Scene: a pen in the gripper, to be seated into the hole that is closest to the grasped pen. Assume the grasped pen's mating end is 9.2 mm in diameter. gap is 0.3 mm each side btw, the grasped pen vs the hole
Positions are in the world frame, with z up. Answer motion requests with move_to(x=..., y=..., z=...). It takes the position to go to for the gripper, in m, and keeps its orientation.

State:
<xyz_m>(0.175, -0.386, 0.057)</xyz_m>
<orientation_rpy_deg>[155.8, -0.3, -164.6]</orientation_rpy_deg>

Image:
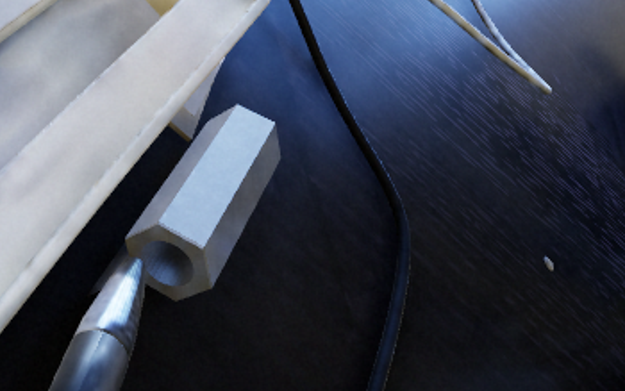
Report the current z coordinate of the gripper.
0.057 m
